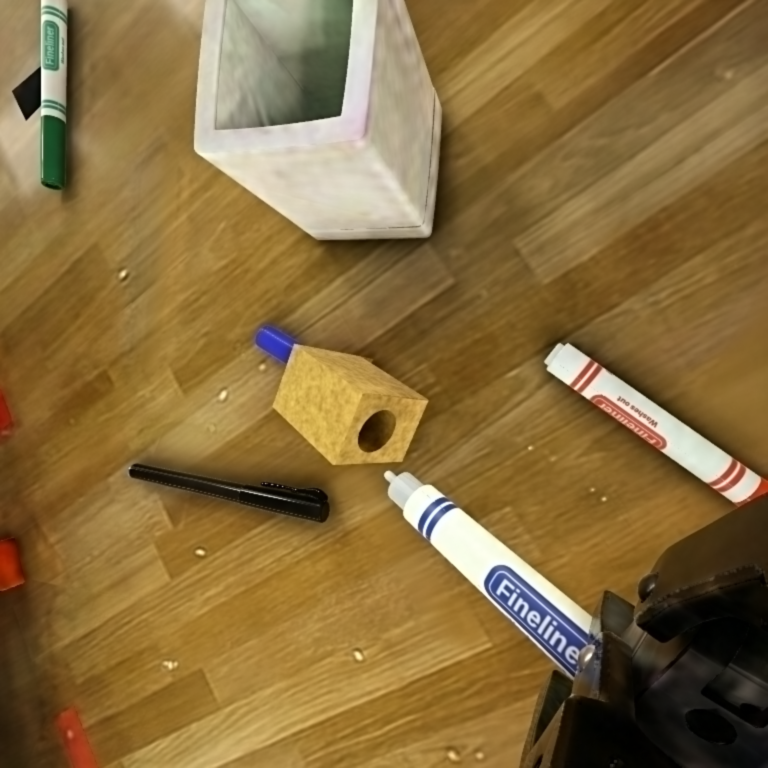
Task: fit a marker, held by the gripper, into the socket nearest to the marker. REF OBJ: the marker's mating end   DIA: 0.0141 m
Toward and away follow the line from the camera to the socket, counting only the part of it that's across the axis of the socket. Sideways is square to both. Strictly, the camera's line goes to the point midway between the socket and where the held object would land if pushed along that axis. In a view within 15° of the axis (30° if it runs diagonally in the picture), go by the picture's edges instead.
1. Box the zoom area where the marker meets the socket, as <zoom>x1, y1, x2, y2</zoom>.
<zoom>290, 390, 530, 630</zoom>
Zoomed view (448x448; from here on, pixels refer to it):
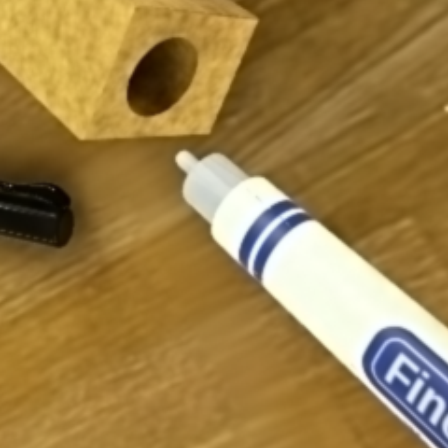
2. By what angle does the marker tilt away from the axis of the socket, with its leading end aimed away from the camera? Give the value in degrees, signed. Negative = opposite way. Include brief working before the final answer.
If it were straight, the marker would be seen about 56° from end-on
It's seen about 56° from end-on
Its back end leans 56 - 56 = 0°
Answer: 0
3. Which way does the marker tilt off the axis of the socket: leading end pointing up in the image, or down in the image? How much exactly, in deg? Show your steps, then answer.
Leading end at (178,154)
50 mm back along its center line: (380,334)
If it were straight, that would be at (384,332)
The difference has a component of 3.9 px down in the image
At about 6.57 px/mm, that's 3.9 / 6.57 = 0.6 mm
Its back end leans asin(0.6 / 50) = 1° that way, so its leading end points up in the image
Answer: up, 1 deg
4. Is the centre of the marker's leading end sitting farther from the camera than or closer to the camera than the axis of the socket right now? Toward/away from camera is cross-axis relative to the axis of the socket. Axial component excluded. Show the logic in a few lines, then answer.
Leading end at (178,154), socket at (163,77)
Gap along the axis ≈ 18.2 mm
Pushed straight in, it lands at (123,106)
Its miss has a component of 12.8 px closer to the camera
Scale that way ≈ 2.95 px/mm
Offset = 12.8 / 2.95 = 4.3 mm
Answer: closer
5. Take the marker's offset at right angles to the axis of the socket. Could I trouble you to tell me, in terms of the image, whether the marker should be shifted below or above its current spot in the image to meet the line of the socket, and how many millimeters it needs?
Above, 10.0 mm
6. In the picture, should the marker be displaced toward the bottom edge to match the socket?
No
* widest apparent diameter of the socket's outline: 91 px
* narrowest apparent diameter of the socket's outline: 55 px
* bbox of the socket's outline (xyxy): [126, 37, 197, 116]
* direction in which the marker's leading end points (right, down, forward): [-0.62, -0.42, 0.66]
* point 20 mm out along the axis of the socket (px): (226,127)
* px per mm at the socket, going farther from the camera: 2.9
